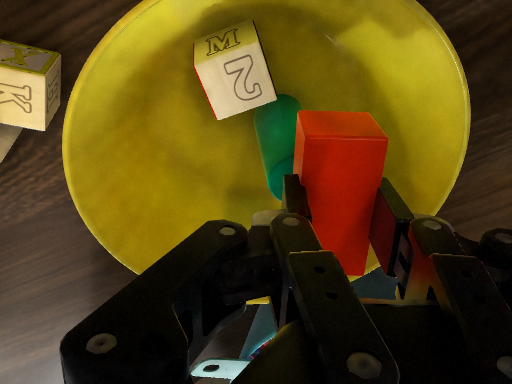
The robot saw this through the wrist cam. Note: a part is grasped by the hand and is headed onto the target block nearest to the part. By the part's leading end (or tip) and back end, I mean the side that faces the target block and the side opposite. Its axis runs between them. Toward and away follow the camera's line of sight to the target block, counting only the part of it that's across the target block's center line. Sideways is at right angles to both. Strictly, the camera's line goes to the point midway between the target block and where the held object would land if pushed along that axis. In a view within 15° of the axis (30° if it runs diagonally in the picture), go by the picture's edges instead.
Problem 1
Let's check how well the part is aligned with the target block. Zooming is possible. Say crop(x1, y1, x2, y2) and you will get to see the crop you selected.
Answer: crop(200, 80, 390, 270)
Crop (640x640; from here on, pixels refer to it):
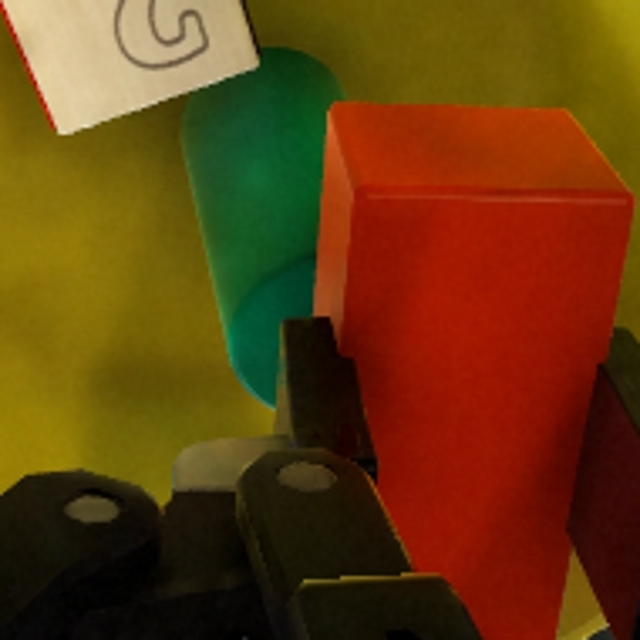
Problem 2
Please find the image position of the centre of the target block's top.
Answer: (333, 339)
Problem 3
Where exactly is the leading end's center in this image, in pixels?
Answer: (423, 329)
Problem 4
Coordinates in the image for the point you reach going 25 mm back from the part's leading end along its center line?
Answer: (454, 425)
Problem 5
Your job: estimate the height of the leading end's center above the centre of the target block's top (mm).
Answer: 8.2 mm
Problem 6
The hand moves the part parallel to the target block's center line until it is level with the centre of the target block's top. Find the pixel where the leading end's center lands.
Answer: (408, 293)
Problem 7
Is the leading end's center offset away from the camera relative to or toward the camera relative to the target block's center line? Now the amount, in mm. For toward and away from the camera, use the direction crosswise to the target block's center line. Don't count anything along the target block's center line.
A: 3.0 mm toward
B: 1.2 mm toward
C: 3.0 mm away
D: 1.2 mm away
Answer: A
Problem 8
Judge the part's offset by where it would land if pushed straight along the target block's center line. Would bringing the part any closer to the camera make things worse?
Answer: Yes
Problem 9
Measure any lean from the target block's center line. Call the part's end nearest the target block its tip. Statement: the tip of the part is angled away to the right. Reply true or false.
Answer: true
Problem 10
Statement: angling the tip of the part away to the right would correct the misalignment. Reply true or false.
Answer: false
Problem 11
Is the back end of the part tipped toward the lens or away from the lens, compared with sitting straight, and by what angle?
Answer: Toward the lens, 12°
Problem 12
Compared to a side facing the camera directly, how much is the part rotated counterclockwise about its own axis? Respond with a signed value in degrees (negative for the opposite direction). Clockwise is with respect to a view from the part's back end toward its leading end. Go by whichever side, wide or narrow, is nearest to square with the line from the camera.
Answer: -22
